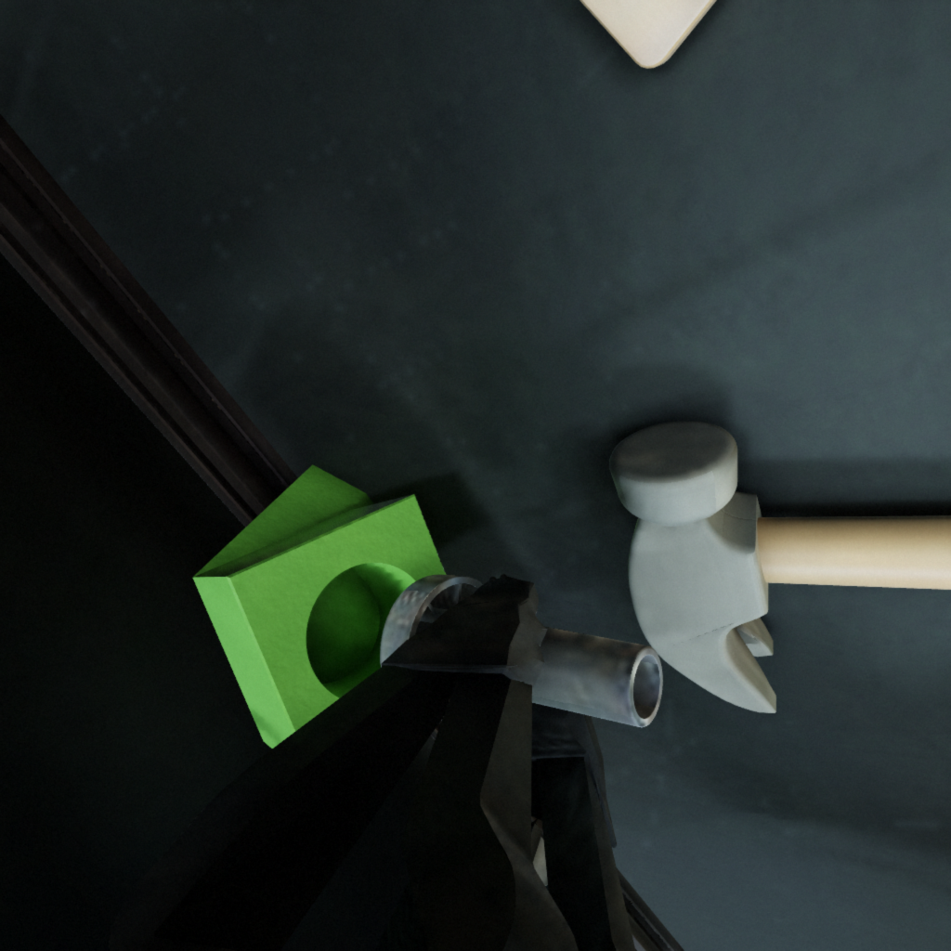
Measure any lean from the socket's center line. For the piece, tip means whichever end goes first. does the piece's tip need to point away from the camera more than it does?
yes
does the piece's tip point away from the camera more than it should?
no
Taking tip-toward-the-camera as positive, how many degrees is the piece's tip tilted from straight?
15 degrees
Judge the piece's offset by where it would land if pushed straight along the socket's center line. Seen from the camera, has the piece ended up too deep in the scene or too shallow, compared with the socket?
Too deep
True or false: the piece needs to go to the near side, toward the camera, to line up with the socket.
True
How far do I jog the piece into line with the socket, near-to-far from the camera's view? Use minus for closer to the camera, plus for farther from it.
-8 mm
